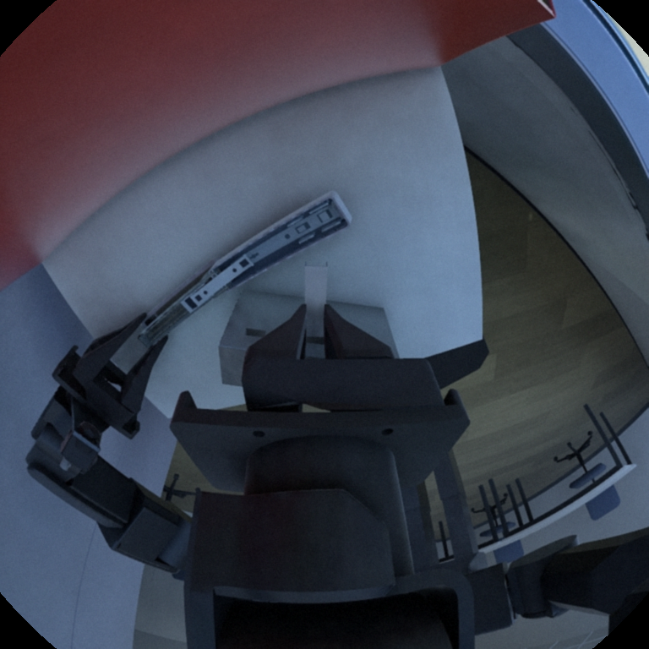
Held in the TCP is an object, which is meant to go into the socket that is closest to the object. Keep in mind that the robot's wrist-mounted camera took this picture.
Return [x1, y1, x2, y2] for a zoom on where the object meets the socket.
[260, 280, 360, 380]
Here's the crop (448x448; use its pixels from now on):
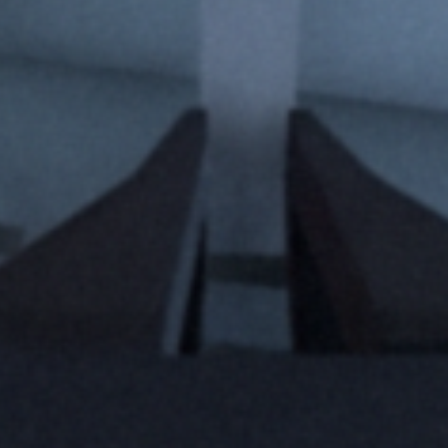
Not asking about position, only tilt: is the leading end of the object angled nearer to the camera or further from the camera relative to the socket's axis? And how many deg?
1 deg further
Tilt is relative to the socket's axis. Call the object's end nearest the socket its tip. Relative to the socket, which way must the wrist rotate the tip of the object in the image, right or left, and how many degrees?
Left, 7 degrees
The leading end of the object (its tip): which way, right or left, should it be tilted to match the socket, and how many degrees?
Left, 7°
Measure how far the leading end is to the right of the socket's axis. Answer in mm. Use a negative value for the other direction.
-0.3
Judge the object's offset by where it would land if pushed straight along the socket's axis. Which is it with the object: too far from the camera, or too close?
Too far from the camera, 1.8 mm.
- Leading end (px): [244, 240]
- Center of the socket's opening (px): [242, 268]
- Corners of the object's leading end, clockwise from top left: [202, 227], [287, 228], [288, 254], [201, 253]
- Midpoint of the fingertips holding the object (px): [246, 147]
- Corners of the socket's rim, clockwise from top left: [197, 247], [287, 258], [288, 289], [195, 278]
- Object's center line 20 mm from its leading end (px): [247, 130]
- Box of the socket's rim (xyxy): [195, 247, 288, 289]
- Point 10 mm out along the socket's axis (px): [251, 216]
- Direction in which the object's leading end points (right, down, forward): [-0.04, 0.80, 0.59]
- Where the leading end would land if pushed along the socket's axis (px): [241, 260]
